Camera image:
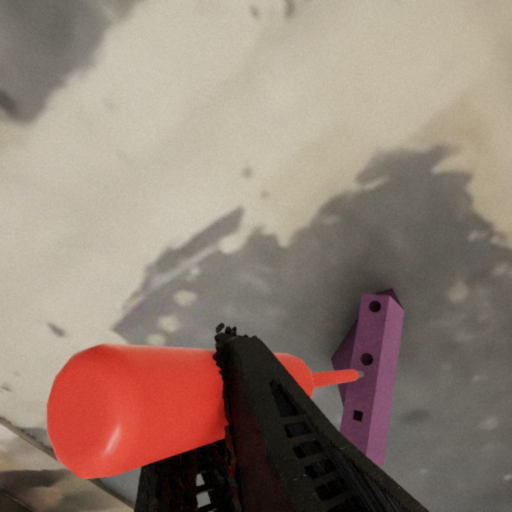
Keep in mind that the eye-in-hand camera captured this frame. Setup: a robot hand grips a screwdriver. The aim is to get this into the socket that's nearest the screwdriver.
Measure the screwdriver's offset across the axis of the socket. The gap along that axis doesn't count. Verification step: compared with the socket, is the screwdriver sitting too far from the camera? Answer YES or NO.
NO
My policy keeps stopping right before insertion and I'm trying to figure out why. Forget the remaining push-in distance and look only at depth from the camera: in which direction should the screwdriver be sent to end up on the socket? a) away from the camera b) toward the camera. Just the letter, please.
a
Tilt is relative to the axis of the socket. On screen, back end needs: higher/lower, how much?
Higher, 8°
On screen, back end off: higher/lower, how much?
Lower, 8°
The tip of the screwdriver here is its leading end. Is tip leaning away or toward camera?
away
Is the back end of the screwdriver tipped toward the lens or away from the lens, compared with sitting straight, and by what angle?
Toward the lens, 5°
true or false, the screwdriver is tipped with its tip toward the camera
false
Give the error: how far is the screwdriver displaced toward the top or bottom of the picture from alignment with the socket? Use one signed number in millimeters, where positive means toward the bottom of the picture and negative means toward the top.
+8.5 mm
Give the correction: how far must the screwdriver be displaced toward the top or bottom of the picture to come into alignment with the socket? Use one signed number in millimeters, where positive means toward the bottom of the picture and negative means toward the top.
-8.5 mm
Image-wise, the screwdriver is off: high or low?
Low
